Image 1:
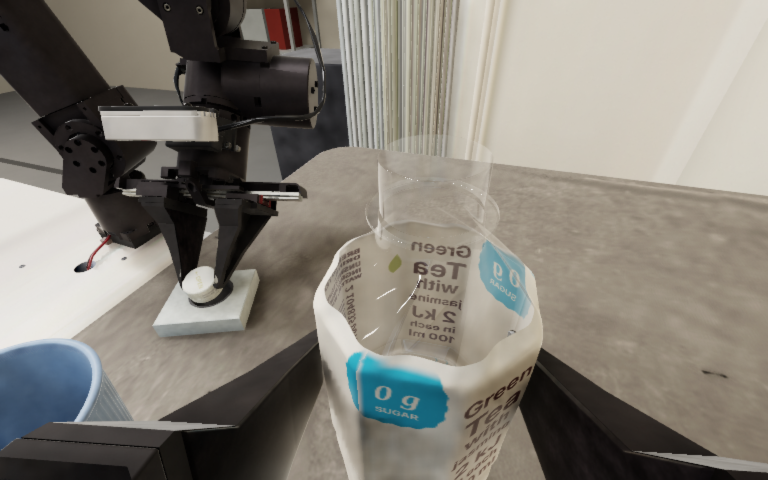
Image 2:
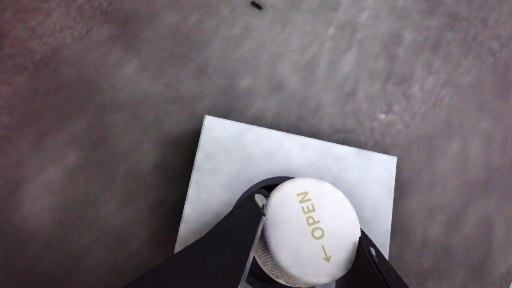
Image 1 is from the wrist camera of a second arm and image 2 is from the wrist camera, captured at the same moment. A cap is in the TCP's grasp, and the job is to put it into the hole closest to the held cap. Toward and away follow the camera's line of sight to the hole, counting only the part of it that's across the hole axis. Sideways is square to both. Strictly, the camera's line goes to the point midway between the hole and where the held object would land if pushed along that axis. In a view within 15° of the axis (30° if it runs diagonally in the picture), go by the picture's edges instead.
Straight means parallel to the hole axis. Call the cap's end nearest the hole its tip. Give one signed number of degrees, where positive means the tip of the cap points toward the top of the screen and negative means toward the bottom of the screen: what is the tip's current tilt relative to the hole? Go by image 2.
-13

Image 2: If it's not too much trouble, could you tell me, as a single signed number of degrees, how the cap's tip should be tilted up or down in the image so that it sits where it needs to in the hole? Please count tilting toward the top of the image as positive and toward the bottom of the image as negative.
+13°
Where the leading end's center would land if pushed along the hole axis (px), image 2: (291, 235)
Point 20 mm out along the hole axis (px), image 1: (203, 275)
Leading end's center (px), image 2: (295, 236)
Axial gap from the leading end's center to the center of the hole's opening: 5.1 mm
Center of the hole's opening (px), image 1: (211, 292)

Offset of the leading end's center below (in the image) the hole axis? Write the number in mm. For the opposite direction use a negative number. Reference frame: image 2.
0.2
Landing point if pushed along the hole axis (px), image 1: (208, 292)
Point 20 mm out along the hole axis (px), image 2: (302, 239)
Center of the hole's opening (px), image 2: (284, 234)
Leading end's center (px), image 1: (206, 288)
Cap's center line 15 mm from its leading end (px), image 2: (313, 226)

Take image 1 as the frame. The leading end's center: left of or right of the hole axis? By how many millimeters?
Left, 2.1 mm

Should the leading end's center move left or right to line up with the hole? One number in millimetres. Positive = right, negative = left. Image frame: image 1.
2.1
